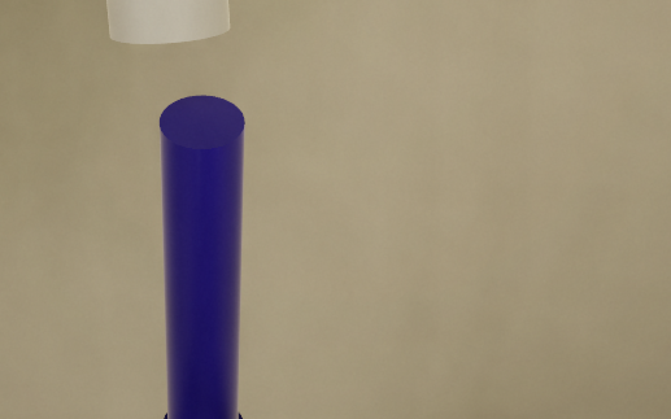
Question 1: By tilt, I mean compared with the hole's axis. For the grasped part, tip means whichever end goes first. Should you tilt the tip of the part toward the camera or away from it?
away
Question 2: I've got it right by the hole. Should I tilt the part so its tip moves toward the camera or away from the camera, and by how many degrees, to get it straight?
Tip away from the camera, 24°
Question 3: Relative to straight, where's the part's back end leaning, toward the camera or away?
It's leaning away from the camera.
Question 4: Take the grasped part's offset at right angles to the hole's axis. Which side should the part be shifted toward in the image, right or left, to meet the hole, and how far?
Left, 1.7 mm
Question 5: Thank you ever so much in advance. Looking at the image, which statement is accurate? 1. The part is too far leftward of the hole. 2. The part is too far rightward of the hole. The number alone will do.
2
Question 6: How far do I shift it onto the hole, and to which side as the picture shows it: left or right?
1.7 mm to the left
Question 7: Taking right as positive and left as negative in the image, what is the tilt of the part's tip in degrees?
3°
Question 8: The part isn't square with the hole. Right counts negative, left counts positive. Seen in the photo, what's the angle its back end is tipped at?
3°
